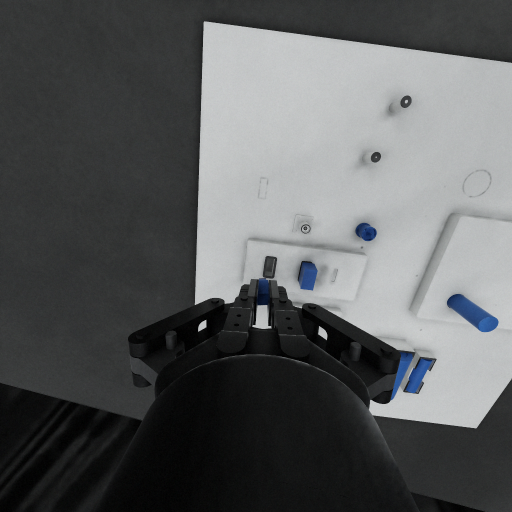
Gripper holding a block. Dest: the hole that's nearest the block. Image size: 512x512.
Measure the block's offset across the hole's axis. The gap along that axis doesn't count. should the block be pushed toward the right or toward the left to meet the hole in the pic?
toward the right
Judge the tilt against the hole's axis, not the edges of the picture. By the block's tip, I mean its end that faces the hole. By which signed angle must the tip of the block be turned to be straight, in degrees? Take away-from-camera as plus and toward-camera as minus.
-8.7°
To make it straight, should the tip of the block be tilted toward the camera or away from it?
The tip should be tilted 8.7° toward the camera.
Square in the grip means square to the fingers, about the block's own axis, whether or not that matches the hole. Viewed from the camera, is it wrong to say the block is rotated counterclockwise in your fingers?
No
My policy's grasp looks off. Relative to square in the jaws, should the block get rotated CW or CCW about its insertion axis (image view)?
CW
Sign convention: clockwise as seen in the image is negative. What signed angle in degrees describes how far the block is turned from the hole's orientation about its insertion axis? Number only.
10.7
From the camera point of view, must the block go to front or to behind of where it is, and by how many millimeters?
To front, 7.4 mm
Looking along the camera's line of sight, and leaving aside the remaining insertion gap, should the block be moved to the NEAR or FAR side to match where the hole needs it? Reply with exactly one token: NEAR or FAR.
NEAR
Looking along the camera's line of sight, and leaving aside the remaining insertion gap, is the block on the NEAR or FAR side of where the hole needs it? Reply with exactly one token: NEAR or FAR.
FAR
